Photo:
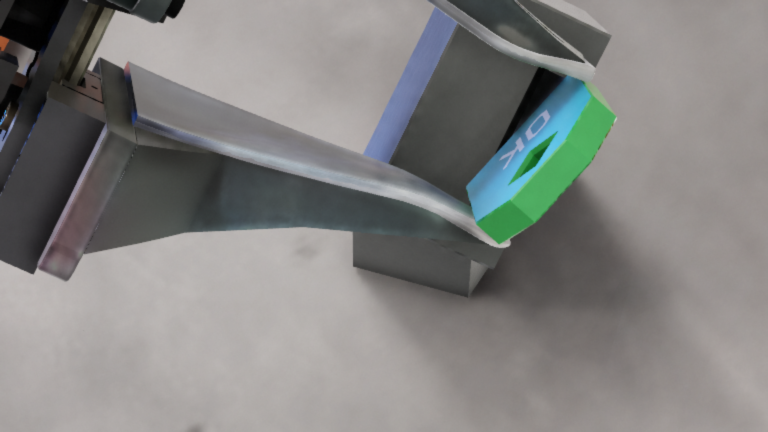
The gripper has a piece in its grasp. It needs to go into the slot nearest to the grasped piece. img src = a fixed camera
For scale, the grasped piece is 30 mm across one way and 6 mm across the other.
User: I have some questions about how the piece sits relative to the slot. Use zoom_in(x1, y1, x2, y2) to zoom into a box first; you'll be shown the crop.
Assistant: zoom_in(390, 0, 740, 350)
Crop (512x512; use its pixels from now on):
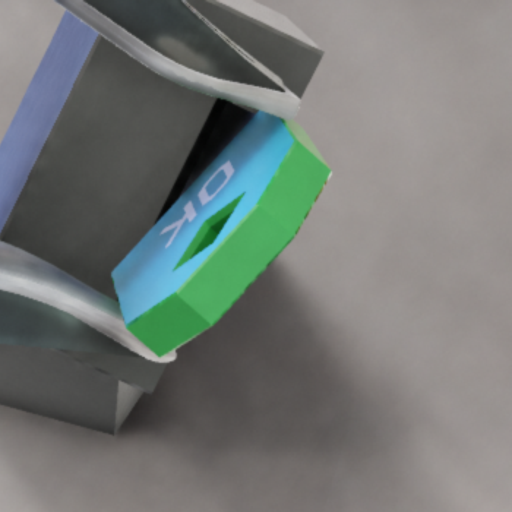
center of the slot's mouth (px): [189, 210]
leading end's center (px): [206, 202]
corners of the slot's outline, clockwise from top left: [218, 96], [264, 118], [161, 322], [115, 301]
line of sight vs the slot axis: 15 degrees
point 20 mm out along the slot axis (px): [212, 243]
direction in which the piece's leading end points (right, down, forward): [-0.02, -0.21, 0.98]
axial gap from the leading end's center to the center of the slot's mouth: 28 mm
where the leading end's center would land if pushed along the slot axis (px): [174, 157]

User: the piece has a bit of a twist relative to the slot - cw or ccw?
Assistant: cw

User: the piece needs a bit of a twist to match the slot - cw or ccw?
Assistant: ccw

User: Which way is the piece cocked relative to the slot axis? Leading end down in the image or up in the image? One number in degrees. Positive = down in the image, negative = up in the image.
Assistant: +2

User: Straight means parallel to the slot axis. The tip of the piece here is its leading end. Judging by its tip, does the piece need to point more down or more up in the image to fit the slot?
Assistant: up

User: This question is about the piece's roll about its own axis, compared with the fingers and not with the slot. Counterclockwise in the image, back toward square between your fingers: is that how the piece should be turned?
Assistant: Yes

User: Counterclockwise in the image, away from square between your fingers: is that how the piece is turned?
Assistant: No

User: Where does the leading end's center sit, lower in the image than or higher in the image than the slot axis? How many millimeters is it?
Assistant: higher, 7 mm

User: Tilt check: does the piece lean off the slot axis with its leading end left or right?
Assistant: right

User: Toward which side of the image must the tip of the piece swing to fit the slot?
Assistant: Left
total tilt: 5 degrees
